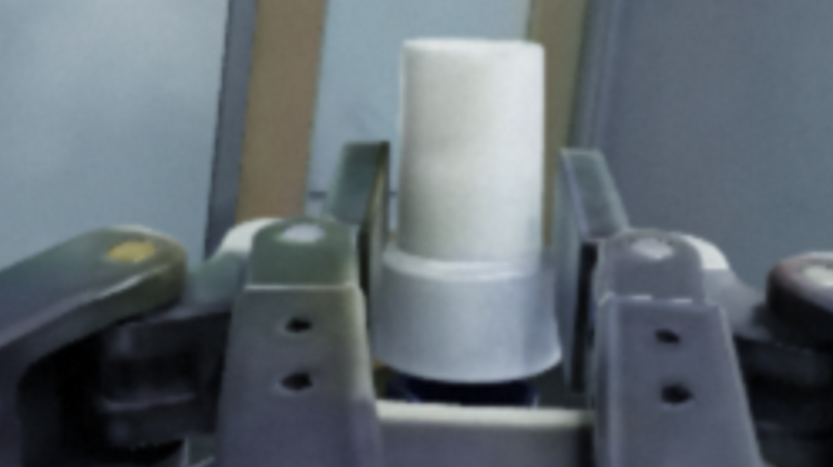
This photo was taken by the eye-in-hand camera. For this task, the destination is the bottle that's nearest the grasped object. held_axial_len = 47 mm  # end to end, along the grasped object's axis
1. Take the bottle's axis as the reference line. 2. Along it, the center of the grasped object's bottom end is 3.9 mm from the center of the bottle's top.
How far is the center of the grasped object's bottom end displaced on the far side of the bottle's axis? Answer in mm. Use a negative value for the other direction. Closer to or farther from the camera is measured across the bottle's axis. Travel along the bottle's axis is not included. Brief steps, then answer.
Bottom at (467, 349), bottle at (463, 384)
Gap along the axis ≈ 3.9 mm
Pushed straight on, it lands at (464, 374)
Its miss has a component of 10.4 px further from the camera
Scale that way ≈ 2.51 px/mm
Offset = 10.4 / 2.51 = 4.1 mm
Answer: 4.1
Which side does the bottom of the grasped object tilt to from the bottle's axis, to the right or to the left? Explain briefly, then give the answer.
Bottom at (467, 349)
30 mm back along its center line: (471, 155)
If it were straight, that would be at (491, 157)
The difference has a component of 20.9 px to the left
At about 6.63 px/mm, that's 20.9 / 6.63 = 3.2 mm
Its back end leans asin(3.2 / 30) = 6° that way, so its bottom points to the right
Answer: Right
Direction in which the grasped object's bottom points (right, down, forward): [-0.02, 1.00, 0.07]
